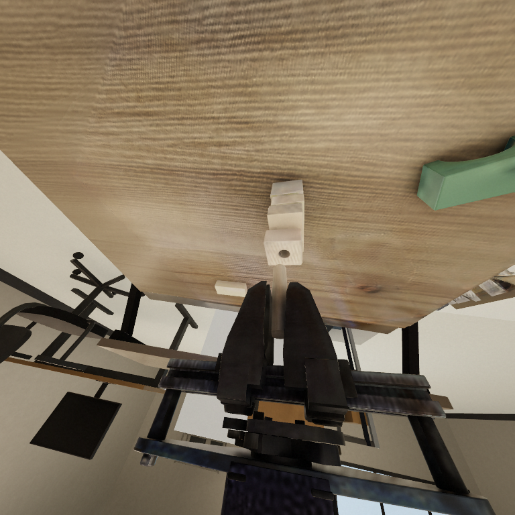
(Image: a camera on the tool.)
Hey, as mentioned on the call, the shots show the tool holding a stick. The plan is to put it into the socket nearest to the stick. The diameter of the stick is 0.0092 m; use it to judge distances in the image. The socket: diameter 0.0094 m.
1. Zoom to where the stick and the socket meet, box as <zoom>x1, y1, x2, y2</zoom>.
<zoom>240, 210, 350, 320</zoom>
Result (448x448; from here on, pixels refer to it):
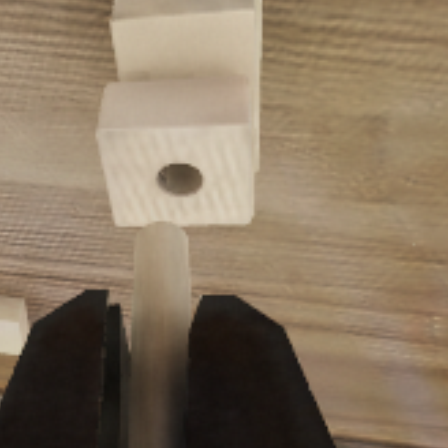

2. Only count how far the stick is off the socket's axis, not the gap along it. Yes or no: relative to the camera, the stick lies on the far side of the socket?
No

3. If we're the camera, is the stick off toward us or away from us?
toward us

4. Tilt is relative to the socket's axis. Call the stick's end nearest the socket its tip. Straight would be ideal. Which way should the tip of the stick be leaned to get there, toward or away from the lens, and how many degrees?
Toward the lens, 7.1°

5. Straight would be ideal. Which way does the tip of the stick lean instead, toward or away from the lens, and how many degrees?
Away from the lens, 7.1°

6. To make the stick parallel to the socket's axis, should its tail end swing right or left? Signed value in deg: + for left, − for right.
2.7

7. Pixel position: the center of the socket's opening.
[179, 181]

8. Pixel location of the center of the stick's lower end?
[161, 239]

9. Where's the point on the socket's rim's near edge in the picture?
[180, 164]

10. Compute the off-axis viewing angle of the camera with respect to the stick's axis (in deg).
42.8 degrees

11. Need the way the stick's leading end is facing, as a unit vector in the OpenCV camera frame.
[0.11, -0.63, 0.77]

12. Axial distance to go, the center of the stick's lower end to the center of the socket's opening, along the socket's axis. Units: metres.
0.0236 m

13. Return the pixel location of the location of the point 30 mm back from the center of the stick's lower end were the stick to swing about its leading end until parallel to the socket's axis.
[150, 397]

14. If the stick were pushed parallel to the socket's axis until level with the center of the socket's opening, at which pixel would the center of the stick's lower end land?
[168, 150]

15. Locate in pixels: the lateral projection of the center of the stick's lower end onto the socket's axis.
[175, 270]
